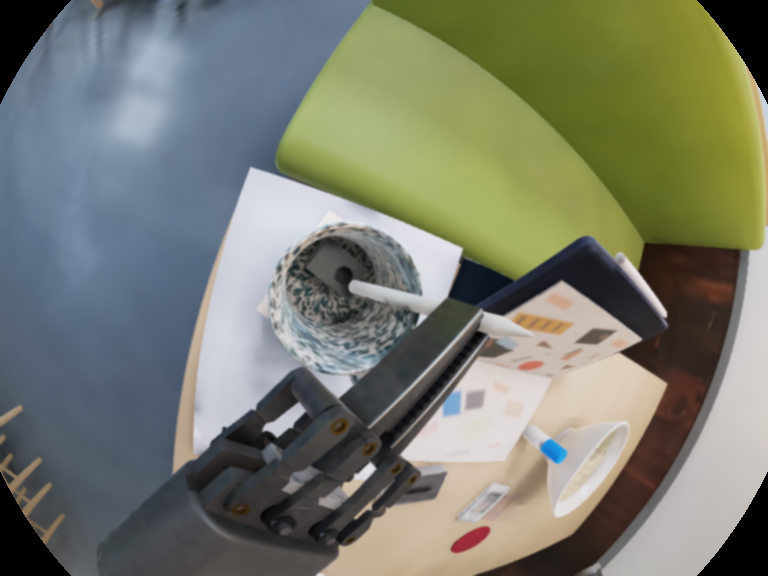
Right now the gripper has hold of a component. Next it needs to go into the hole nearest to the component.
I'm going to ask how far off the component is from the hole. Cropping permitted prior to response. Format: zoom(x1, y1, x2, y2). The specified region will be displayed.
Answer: zoom(310, 210, 410, 310)
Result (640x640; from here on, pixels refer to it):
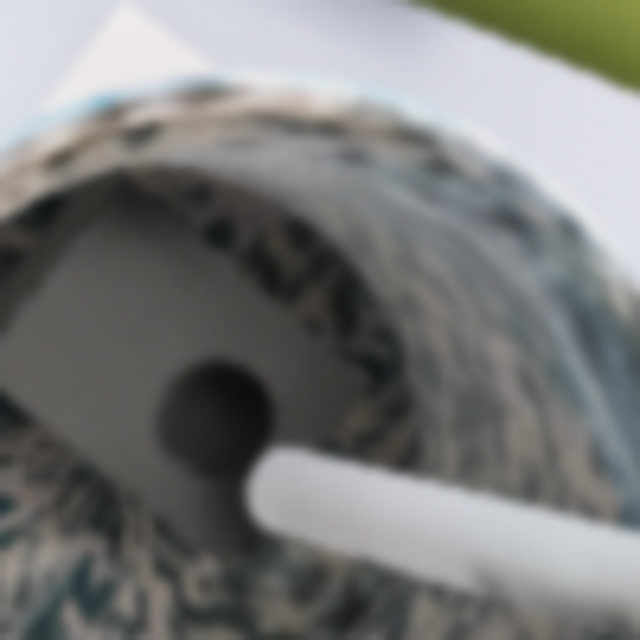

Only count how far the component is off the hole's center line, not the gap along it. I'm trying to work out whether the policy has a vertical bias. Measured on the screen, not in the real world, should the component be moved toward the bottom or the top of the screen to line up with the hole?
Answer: Top

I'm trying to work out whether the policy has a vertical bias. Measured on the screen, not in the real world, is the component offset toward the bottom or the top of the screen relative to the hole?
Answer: Bottom

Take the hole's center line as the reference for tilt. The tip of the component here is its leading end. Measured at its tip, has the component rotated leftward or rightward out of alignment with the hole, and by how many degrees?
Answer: Leftward, 22°

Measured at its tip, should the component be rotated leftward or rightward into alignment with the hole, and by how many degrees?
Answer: Rightward, 22°

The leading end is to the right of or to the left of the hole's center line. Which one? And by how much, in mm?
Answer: 5.0 mm right

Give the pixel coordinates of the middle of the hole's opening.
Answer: (215, 420)

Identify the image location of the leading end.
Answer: (272, 486)

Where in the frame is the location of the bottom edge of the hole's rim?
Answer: (216, 480)

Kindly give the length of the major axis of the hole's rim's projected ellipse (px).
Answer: 122

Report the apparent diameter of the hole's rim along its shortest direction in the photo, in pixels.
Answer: 116

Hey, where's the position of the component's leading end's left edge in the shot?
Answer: (240, 491)

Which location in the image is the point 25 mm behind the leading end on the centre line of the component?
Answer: (411, 524)

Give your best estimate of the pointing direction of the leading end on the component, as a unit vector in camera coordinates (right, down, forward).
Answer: [-0.64, -0.16, 0.75]

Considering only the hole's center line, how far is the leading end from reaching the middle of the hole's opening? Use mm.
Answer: Hard to tell when looking along the axis: about 0 to 22 mm. A side view would settle it.

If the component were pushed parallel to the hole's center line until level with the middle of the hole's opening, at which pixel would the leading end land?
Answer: (260, 475)
